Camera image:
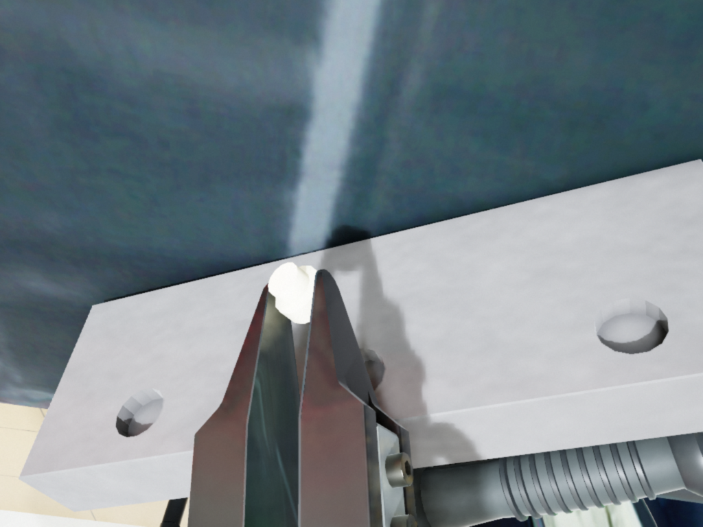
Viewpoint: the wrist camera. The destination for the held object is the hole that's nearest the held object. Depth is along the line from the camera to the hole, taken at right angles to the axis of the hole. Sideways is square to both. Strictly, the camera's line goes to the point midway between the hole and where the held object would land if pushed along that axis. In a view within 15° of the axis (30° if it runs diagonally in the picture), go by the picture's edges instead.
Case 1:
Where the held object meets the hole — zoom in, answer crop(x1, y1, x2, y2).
crop(200, 230, 490, 520)
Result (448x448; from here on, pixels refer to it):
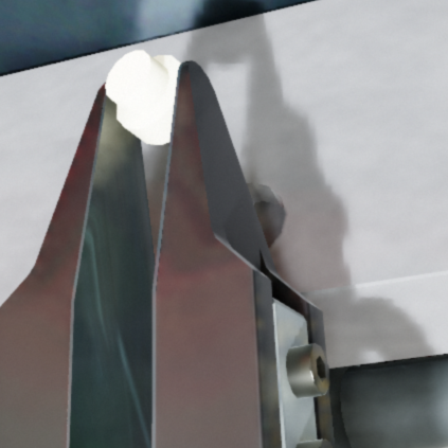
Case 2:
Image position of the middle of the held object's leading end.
(172, 110)
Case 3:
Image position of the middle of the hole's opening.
(241, 221)
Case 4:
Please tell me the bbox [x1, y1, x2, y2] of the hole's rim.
[197, 182, 285, 263]
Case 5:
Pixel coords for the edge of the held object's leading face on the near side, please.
(187, 134)
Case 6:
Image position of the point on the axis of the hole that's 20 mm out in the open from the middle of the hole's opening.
(197, 153)
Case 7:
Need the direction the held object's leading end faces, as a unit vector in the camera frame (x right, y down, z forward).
[0.57, 0.52, 0.64]
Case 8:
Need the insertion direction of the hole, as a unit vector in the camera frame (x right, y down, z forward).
[0.35, 0.66, 0.67]
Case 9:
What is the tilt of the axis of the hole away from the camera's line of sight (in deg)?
39
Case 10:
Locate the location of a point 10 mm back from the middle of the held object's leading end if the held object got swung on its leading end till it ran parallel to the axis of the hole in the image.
(143, 64)
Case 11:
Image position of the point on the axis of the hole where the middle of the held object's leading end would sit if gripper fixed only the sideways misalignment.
(158, 92)
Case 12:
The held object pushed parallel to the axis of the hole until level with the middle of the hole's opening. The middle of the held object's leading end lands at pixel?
(255, 239)
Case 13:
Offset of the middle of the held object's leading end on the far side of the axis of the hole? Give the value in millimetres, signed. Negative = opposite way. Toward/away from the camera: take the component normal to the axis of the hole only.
-4.9
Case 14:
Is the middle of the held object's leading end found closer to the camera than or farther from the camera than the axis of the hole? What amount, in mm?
4.9 mm closer
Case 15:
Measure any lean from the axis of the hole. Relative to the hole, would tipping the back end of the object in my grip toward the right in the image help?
Yes
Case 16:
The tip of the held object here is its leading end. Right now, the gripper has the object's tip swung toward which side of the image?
Right
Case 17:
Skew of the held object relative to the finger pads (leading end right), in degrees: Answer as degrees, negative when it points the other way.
7
